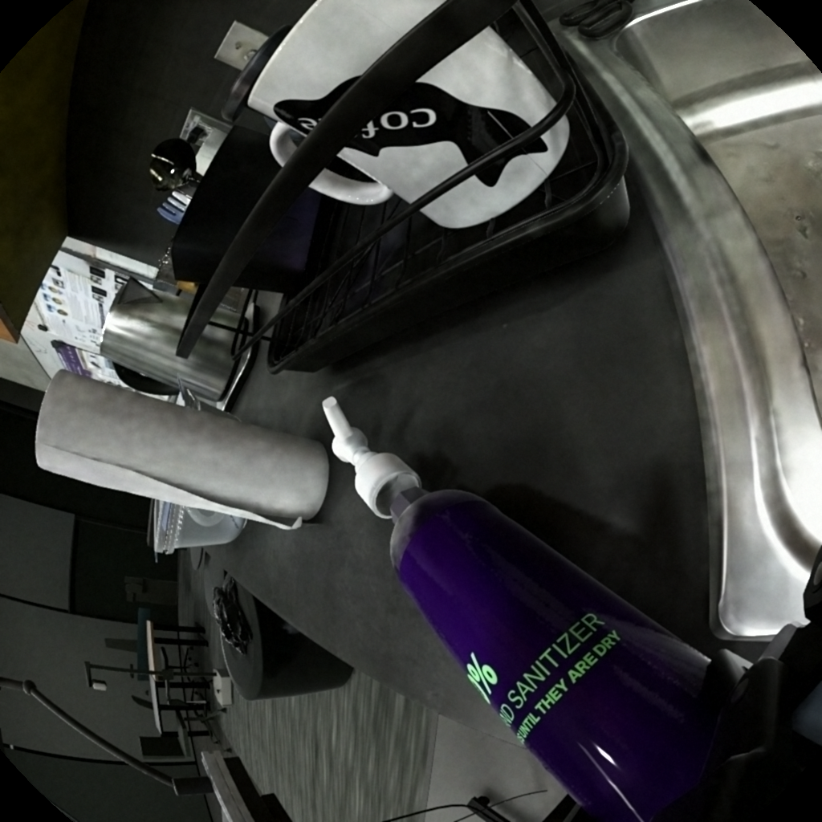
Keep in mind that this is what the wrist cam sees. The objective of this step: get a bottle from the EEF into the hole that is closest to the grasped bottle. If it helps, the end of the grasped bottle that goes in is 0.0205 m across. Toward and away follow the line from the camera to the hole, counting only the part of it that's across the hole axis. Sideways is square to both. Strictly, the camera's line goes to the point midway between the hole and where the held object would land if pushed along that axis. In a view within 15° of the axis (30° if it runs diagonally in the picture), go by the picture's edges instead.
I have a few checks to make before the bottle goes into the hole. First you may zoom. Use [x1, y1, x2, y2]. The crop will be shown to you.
[340, 460, 520, 640]
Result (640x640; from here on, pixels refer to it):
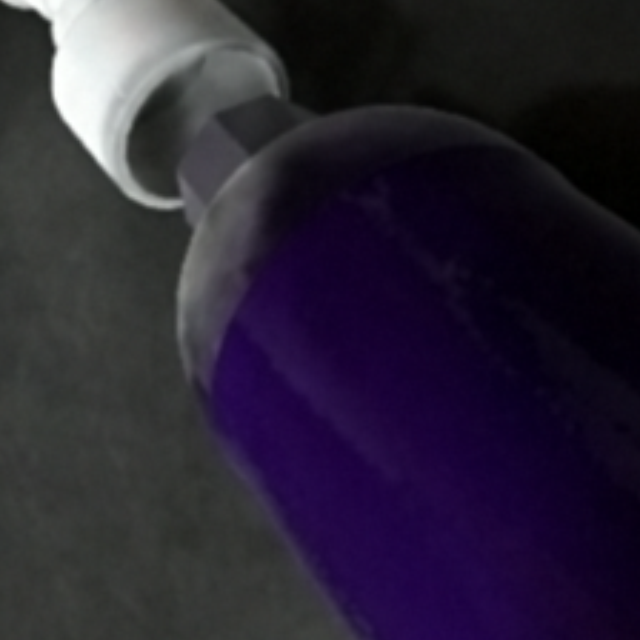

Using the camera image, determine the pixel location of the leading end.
[252, 167]

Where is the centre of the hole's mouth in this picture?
[204, 126]

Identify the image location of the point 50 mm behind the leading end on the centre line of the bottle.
[463, 388]

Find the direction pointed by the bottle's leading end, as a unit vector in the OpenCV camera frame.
[-0.43, -0.25, 0.87]

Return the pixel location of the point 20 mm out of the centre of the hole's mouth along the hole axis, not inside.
[289, 214]

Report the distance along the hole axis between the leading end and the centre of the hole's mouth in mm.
6 mm

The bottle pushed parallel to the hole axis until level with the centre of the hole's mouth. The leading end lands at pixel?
[227, 143]

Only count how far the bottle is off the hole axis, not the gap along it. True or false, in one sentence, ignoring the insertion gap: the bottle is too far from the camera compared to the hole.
True, it is too far from the camera.

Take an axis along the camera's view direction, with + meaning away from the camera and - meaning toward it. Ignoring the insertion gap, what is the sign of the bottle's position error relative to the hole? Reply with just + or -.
+

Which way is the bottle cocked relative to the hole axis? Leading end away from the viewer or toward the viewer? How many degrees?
Away, 11°

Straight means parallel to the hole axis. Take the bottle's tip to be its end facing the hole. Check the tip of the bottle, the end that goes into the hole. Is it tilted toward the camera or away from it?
Away from it
